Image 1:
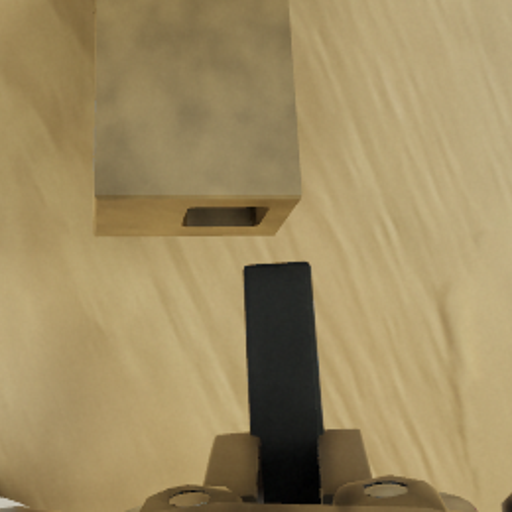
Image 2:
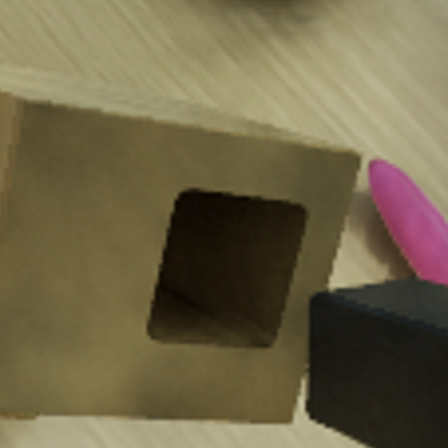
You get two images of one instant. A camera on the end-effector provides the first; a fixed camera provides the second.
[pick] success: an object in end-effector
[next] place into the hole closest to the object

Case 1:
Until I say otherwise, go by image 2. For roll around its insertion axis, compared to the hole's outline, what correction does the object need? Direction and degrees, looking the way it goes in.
Clockwise 12°
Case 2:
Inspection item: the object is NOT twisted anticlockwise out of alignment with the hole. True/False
False
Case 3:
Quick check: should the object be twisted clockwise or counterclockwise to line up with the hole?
clockwise
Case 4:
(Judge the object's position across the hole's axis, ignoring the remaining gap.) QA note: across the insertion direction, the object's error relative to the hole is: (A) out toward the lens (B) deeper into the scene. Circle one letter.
B
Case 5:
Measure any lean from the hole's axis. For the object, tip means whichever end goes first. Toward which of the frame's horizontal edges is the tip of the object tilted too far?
Toward the bottom edge
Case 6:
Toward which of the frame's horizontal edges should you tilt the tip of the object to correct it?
Toward the top edge
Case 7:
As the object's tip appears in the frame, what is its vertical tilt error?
Tip tilted down
